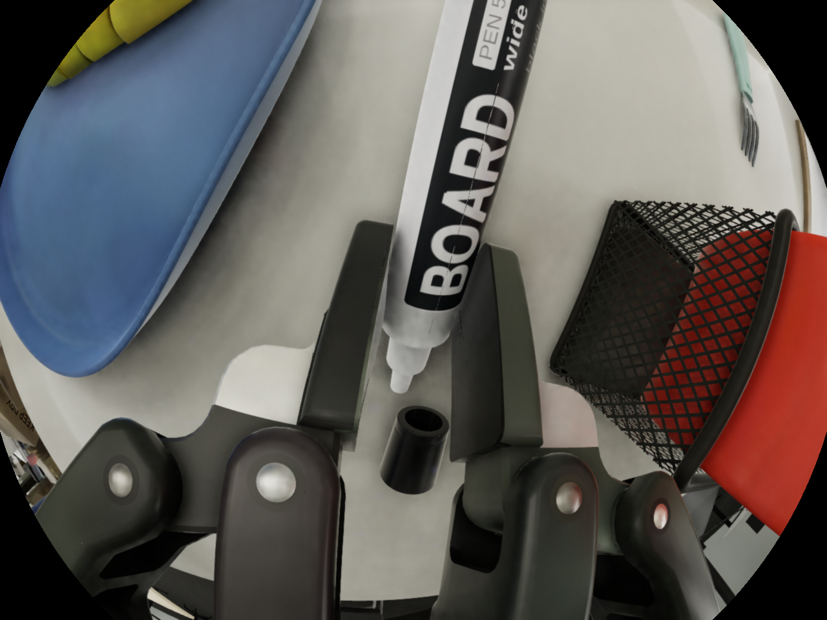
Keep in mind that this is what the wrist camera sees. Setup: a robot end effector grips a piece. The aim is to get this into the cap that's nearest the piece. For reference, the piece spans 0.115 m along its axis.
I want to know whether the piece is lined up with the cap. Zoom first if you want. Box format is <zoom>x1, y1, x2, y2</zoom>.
<zoom>280, 280, 480, 480</zoom>
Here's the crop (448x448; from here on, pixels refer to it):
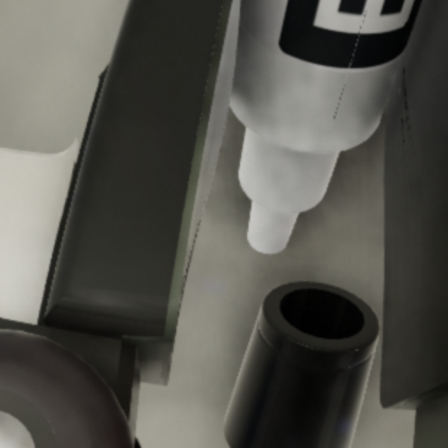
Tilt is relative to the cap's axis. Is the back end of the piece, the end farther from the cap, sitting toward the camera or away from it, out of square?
Toward the camera
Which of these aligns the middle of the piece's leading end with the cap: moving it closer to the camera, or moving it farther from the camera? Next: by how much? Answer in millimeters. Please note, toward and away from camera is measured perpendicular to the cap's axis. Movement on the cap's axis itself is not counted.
Closer, 4.5 mm
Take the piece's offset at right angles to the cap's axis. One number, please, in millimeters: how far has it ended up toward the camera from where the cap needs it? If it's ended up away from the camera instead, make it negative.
-4.5 mm
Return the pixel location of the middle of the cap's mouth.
[322, 312]
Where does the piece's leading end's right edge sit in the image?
[285, 248]
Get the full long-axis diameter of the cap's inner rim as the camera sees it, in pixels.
87 px
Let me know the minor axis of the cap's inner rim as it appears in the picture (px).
47 px
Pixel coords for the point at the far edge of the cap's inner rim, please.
[325, 290]
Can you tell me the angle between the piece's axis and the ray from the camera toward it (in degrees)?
39.3°
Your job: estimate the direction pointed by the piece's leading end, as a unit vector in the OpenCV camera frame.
[-0.19, 0.79, 0.58]
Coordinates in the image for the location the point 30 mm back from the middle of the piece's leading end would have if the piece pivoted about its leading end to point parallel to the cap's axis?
[315, 15]
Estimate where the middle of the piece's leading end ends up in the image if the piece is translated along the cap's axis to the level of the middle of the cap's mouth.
[258, 278]
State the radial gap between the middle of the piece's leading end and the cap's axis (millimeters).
10.2 mm
